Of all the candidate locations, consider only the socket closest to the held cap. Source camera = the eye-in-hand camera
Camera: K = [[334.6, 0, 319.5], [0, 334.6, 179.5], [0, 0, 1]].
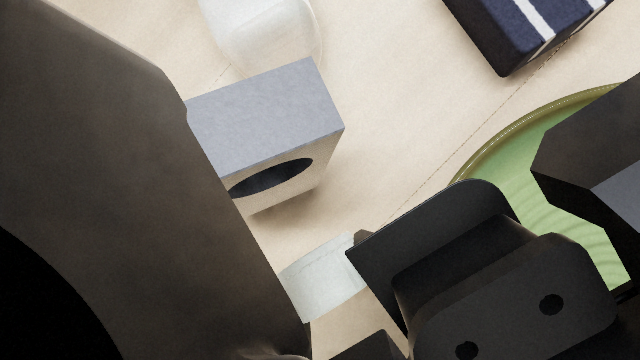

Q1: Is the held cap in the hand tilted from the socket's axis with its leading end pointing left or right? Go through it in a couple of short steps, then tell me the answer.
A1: Leading end at (312, 253)
10 mm back along its center line: (326, 277)
If it were straight, that would be at (323, 278)
The difference has a component of 3.2 px right
At about 2.73 px/mm, that's 3.2 / 2.73 = 1.2 mm
Its back end leans asin(1.2 / 10) = 7° that way, so its leading end points left
=> left

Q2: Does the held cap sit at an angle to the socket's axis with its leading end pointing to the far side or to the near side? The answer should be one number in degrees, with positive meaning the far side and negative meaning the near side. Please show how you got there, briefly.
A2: If it were straight, the held cap would be seen about 93° from end-on
It's seen about 87° from end-on
Its back end leans 93 - 87 = 6° to the near side, so its leading end points to the far side
=> 6

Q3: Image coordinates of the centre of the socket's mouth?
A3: (270, 179)

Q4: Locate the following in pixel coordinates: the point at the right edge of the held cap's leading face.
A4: (348, 231)

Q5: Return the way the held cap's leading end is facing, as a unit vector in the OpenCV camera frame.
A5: [-0.52, -0.82, 0.23]

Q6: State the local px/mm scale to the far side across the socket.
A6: 0.5

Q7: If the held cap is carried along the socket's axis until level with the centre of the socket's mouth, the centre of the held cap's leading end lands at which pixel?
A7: (278, 175)
